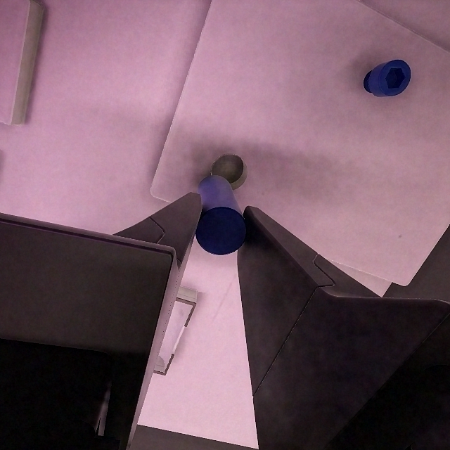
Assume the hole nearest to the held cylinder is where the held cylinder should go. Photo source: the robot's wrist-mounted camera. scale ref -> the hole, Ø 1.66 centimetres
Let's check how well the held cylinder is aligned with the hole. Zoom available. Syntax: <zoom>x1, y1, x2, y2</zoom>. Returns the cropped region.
<zoom>160, 150, 270, 260</zoom>
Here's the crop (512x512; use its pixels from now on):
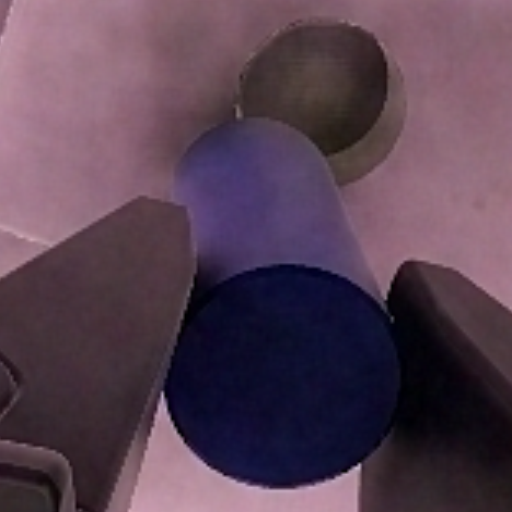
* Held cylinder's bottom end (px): (253, 196)
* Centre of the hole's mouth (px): (321, 105)
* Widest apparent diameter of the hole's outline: 171 px
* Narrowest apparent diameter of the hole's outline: 165 px
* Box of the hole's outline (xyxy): [237, 20, 405, 186]
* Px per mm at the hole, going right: 10.1
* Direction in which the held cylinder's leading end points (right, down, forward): [-0.07, -0.35, 0.94]
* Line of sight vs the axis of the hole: 12°
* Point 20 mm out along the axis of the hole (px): (340, 148)

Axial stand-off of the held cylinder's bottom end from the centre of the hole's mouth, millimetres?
Hard to tell when looking along the axis: about 0 to 6 mm. A side view would settle it.
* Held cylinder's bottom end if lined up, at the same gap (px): (323, 109)
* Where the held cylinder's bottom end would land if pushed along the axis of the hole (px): (252, 190)

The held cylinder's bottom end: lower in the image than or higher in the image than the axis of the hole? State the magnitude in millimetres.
Lower, 8.6 mm

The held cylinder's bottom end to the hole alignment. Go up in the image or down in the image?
Up

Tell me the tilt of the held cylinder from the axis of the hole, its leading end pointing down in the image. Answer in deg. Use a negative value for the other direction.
0
